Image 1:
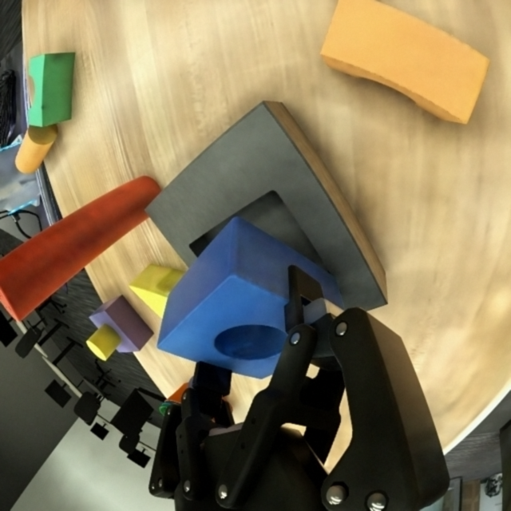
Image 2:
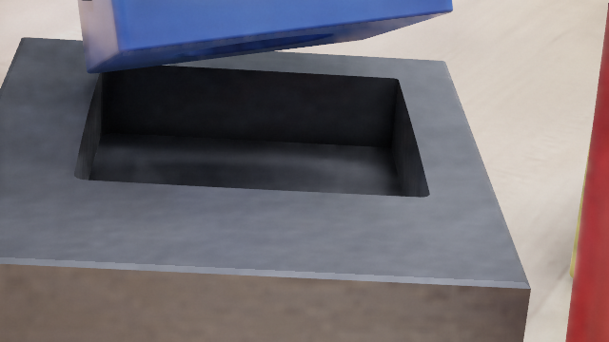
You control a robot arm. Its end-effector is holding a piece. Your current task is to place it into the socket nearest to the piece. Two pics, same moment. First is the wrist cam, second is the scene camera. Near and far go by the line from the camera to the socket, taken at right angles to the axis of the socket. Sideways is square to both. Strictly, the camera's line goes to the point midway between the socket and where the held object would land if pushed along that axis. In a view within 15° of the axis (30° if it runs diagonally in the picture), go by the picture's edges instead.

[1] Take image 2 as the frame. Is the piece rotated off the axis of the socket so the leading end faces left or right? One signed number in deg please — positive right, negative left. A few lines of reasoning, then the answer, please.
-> Leading end at (256, 45)
10 mm back along its center line: (251, 4)
If it were straight, that would be at (259, 5)
The difference has a component of 8.4 px left
At about 4.21 px/mm, that's 8.4 / 4.21 = 2.0 mm
Its rear end leans asin(2.0 / 10) = 12° that way, so its leading end points right
Answer: 12
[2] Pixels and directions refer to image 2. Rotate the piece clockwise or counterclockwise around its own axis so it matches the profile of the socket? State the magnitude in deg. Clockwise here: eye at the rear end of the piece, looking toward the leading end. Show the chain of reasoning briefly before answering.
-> Across its leading end, its midline runs from (99, 65) to (407, 26)
Matched to the socket, that would run from (99, 66) to (413, 24)
So it's rolled about 12° counterclockwise
Answer: 12° clockwise
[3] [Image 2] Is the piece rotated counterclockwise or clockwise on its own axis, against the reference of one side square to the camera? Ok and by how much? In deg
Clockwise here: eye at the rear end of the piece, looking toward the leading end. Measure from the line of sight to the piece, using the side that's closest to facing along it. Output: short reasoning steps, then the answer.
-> Across its leading end, its midline runs from (99, 65) to (407, 26)
Square to the camera, that would run from (99, 66) to (413, 24)
So it's rolled about 12° counterclockwise
Answer: 12° counterclockwise
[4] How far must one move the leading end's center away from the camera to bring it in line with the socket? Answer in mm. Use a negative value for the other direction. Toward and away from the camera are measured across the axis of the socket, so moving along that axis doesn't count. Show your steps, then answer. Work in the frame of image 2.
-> Image 2: leading end at (256, 45), socket at (251, 123)
Image 1: leading end at (250, 288), socket at (261, 269)
Let g be the gap along the axis, d the offset away from image 2's camera, and s the offset to the right in image 2
s ≈ 0.0 mm
In image 2 it looks 18.8 mm out along the axis: 0.93 g + 0.36 d = 18.8
In image 1 it looks 0.6 mm across the axis (right is positive): 0.87 d - 0.49 s = 0.6
Solving: g = 19.9 mm, d = 0.7 mm
Answer: -0.7
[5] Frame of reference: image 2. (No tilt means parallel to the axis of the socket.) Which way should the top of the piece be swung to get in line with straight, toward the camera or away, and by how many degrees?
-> Toward the camera, 21°
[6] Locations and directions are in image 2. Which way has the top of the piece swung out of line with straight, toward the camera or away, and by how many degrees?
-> Away from the camera, 21°
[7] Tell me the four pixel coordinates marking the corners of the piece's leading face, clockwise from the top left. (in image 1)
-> (235, 212), (339, 278), (260, 333), (166, 295)
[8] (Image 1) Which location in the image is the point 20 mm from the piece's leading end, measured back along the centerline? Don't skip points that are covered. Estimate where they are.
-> (251, 316)
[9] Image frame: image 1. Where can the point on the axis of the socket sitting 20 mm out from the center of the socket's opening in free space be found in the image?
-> (249, 287)
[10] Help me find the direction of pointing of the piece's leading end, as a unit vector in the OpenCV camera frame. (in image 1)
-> [-0.03, -0.67, 0.74]
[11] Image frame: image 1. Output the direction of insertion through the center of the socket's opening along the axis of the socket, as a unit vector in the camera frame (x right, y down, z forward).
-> [0.35, -0.50, 0.79]
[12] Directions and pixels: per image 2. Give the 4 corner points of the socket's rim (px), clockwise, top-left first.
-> (101, 61), (398, 78), (432, 198), (70, 179)
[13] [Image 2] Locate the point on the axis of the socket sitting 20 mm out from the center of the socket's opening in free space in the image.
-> (256, 45)
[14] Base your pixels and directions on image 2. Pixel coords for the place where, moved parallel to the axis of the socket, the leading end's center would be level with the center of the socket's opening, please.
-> (251, 122)
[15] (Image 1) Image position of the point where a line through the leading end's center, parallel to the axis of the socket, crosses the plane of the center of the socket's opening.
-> (261, 270)
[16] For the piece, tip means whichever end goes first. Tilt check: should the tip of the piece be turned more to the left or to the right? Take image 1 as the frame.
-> right
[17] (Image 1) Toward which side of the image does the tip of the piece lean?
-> Left
